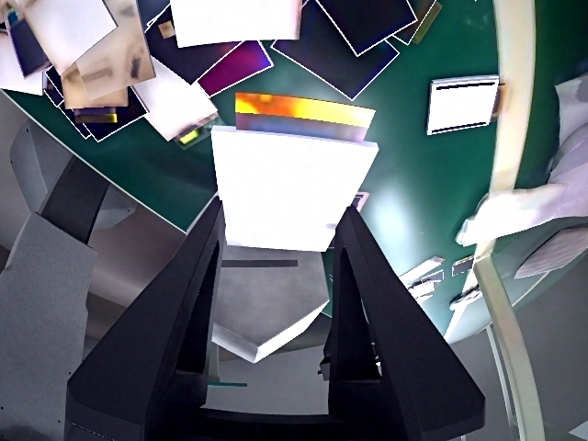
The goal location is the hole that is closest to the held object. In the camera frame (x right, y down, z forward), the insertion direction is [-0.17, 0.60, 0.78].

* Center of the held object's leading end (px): (276, 246)
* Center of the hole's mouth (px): (253, 263)
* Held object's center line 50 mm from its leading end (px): (292, 169)
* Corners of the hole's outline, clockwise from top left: (209, 259), (297, 259), (298, 266), (208, 267)
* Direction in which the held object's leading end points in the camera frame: [-0.14, 0.52, 0.84]
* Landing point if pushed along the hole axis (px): (272, 267)

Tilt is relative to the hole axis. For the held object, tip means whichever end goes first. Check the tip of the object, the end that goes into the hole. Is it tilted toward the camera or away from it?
Away from it

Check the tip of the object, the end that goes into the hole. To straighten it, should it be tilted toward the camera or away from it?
Toward the camera

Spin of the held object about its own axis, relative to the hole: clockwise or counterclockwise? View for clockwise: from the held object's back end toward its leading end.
Clockwise

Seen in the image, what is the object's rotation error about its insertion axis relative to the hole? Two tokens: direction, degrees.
clockwise 5.9

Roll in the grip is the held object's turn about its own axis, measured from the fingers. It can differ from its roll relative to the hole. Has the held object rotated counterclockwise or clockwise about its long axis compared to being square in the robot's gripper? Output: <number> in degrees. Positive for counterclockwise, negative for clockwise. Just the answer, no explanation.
1.5

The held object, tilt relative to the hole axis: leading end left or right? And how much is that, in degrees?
Right, 1.0 degrees

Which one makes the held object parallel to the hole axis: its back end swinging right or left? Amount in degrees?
Right, 1.0 degrees
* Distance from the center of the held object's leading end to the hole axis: 9.5 mm
